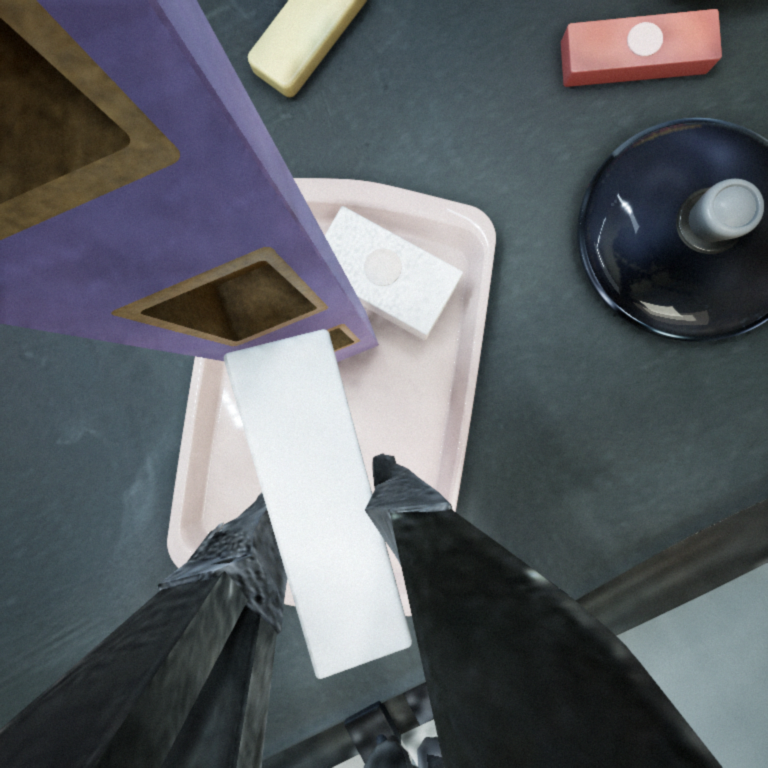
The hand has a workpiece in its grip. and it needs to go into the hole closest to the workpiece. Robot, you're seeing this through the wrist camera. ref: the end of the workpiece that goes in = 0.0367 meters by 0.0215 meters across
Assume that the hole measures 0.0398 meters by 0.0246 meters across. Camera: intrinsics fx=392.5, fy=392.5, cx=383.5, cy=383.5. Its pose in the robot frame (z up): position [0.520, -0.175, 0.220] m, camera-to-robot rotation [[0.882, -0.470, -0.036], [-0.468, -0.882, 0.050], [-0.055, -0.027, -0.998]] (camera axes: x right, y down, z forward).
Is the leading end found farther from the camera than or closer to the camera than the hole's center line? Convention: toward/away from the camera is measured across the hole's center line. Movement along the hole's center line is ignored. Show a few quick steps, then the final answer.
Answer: Leading end at (285, 345), hole at (247, 310)
Gap along the axis ≈ 8.9 mm
Pushed straight in, it lands at (272, 312)
Its miss has a component of 9.9 px farther from the camera
Scale that way ≈ 1.37 px/mm
Offset = 9.9 / 1.37 = 7.2 mm
Answer: Farther
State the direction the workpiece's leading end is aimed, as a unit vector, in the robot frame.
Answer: [0.23, 0.97, 0.11]
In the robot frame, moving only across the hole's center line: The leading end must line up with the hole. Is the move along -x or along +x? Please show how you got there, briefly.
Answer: Move right ≈ -5.3 mm, along [0.96, -0.11, -0.26]
Move farther from the camera ≈ -7.2 mm, along [-0.26, 0.03, -0.96]
x: -5.3 × 0.96 + -7.2 × -0.26 = -3.2 mm
Answer: -x
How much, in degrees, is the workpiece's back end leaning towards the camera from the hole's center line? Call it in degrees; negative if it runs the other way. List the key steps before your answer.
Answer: If it were straight, the workpiece would be seen about 77° from end-on
It's seen about 85° from end-on
Its back end leans 85 - 77 = 8° farther from the camera, so its leading end points closer to the camera
Answer: -8
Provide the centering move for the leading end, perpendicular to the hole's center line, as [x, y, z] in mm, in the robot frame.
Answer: [-3.2, 0.4, 8.3]
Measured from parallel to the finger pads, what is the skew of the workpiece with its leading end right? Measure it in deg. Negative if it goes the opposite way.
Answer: 0
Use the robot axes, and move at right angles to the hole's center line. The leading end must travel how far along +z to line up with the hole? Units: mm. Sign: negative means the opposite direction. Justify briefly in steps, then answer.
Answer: Move right ≈ -5.3 mm, along [0.96, -0.11, -0.26]
Move farther from the camera ≈ -7.2 mm, along [-0.26, 0.03, -0.96]
z: -5.3 × -0.26 + -7.2 × -0.96 = 8.3 mm
Answer: 8.3
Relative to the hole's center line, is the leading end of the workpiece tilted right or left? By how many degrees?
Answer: Right, 5°
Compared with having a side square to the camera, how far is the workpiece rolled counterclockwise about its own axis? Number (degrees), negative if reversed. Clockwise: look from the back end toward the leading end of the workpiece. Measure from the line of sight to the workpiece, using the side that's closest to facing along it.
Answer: 5
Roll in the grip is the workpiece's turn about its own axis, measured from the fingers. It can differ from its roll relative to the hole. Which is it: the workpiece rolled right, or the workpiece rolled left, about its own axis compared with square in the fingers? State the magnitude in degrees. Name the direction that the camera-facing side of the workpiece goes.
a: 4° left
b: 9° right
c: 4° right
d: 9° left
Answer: b
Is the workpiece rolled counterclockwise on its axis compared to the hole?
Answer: No
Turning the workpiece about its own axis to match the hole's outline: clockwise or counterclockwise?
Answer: Counterclockwise
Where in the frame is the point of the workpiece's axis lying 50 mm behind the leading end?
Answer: (338, 537)
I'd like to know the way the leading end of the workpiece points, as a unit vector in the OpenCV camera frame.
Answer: [-0.25, -0.96, -0.07]
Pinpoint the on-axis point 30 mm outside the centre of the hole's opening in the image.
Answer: (294, 434)
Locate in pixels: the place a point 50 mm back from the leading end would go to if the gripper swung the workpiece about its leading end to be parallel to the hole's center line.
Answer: (359, 539)
